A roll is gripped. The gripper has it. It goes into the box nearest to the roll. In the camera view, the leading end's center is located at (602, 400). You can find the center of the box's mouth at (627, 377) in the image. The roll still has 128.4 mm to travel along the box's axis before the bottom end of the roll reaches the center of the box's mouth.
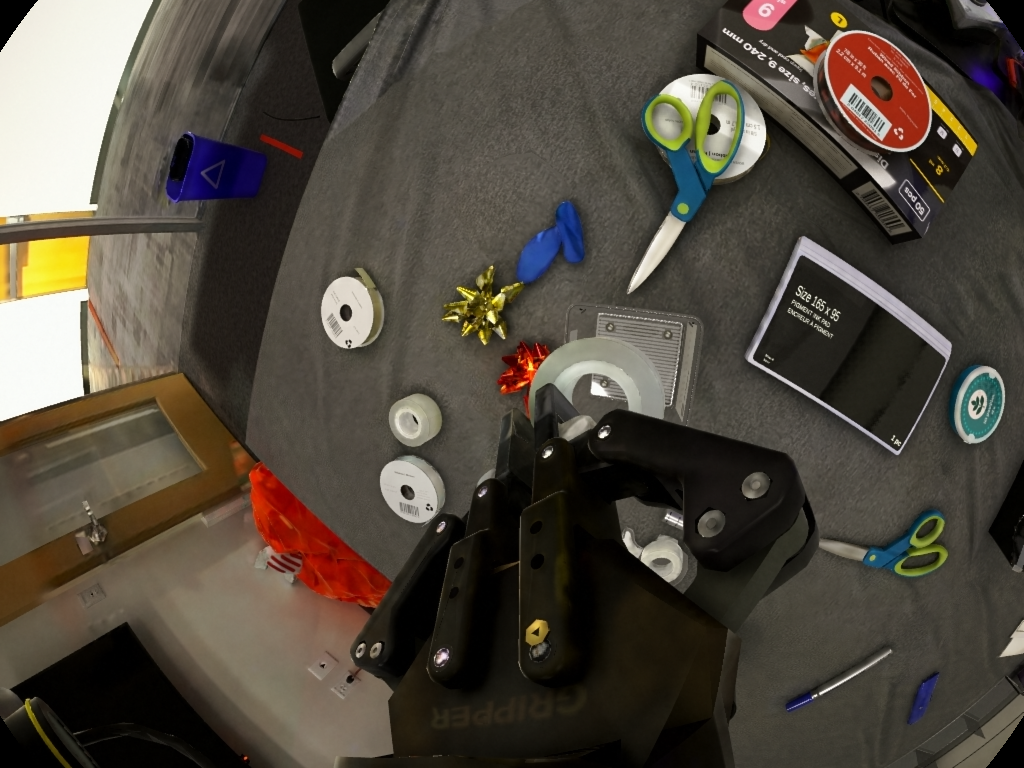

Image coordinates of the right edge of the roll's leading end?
(664, 406)
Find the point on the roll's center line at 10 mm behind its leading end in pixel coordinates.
(598, 404)
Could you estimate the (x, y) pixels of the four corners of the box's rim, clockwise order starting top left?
(569, 304), (701, 320), (681, 449), (558, 428)
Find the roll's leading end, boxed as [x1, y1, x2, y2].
[542, 337, 664, 459]
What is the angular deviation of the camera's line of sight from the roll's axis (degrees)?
13
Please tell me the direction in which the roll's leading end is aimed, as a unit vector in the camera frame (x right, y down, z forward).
[0.37, -0.13, 0.92]
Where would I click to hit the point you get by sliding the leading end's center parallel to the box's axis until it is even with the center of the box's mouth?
(629, 353)
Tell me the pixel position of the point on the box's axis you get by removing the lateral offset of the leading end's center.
(598, 439)
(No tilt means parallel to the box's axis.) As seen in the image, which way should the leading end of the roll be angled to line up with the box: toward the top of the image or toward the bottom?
top
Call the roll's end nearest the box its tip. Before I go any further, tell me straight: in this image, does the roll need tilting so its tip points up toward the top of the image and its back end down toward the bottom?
Yes
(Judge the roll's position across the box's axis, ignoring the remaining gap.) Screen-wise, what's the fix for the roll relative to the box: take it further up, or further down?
Take it further down on the screen.
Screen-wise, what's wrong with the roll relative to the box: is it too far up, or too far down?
It's too far up on the screen.
